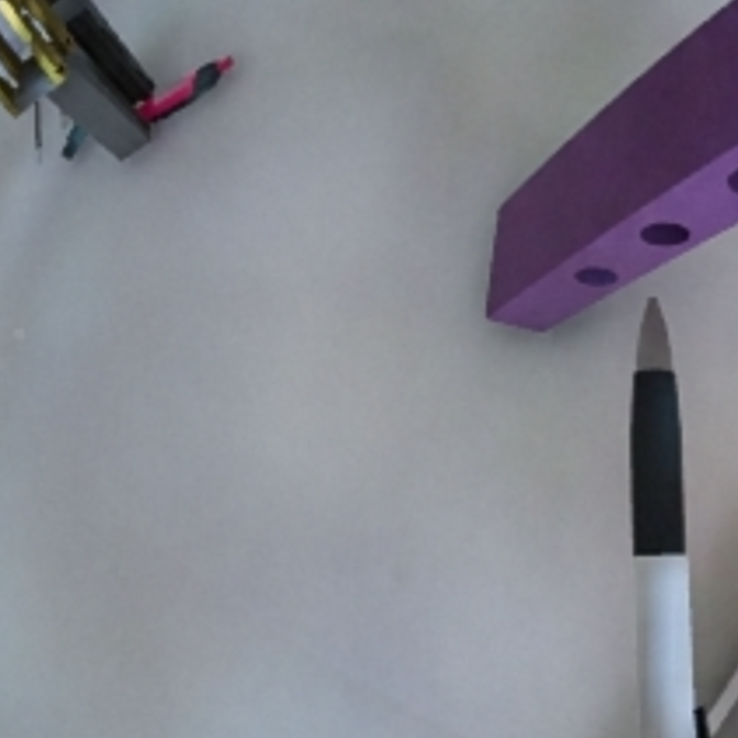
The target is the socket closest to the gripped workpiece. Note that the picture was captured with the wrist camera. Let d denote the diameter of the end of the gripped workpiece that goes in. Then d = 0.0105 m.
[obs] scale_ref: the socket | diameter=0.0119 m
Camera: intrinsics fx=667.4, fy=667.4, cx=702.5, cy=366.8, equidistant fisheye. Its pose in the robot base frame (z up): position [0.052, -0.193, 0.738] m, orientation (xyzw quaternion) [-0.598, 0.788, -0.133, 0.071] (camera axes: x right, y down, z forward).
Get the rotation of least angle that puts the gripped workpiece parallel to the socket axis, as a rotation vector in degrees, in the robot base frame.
[0, 0, -2]
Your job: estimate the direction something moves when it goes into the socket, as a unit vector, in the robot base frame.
[0.96, -0.27, 0.00]
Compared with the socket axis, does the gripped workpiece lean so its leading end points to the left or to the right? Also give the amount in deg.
Left, 2°
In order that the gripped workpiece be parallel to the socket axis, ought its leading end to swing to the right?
Yes
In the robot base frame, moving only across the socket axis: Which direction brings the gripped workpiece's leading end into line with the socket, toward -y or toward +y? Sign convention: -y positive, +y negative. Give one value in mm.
2
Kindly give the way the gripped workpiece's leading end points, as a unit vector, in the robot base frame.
[0.97, -0.24, -0.01]
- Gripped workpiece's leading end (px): (652, 298)
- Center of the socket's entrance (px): (665, 234)
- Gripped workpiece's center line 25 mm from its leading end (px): (655, 410)
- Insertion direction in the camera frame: [-0.01, -0.96, 0.29]
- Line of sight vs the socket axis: 62°
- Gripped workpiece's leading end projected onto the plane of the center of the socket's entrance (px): (654, 224)
